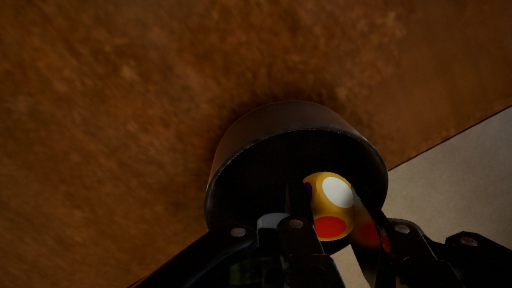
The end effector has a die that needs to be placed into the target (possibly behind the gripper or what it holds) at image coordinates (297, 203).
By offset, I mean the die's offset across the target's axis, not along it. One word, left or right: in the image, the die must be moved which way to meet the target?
left
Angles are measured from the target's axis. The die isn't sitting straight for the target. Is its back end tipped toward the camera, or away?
Away
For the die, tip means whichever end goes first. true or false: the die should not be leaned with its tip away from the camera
false
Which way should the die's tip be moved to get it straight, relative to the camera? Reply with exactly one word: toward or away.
away
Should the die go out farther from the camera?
Yes
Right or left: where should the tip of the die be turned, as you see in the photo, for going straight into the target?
left
